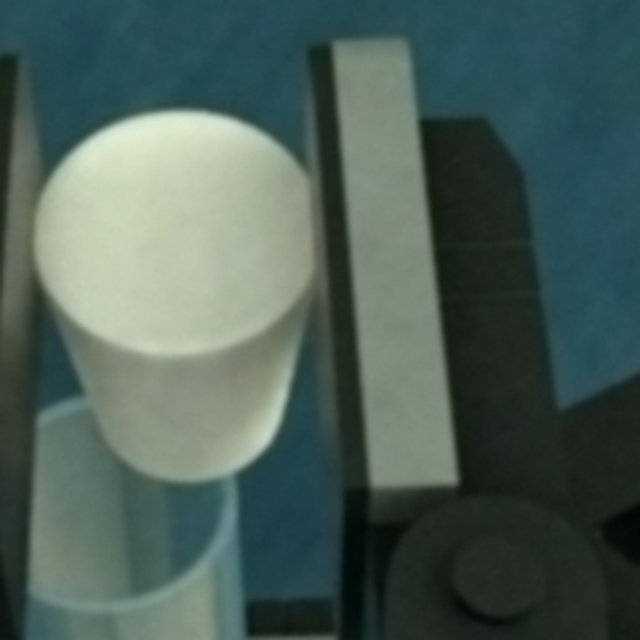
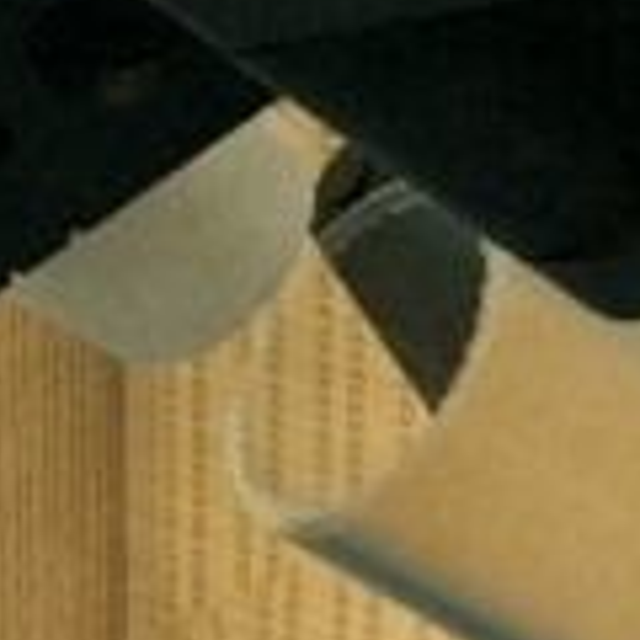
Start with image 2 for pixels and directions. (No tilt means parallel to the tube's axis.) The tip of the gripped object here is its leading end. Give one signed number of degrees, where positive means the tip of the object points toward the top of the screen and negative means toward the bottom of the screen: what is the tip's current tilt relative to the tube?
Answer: -6
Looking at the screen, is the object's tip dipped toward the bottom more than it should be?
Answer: Yes
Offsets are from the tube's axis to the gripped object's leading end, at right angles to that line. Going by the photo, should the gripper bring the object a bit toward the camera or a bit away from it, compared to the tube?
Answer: A bit toward the camera, 9 mm.
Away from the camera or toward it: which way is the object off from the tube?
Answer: away
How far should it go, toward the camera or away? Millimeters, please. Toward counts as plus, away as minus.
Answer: +9 mm
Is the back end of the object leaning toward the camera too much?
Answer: Yes
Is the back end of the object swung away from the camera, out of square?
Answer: No
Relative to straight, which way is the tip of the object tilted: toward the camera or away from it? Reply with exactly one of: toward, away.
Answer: away
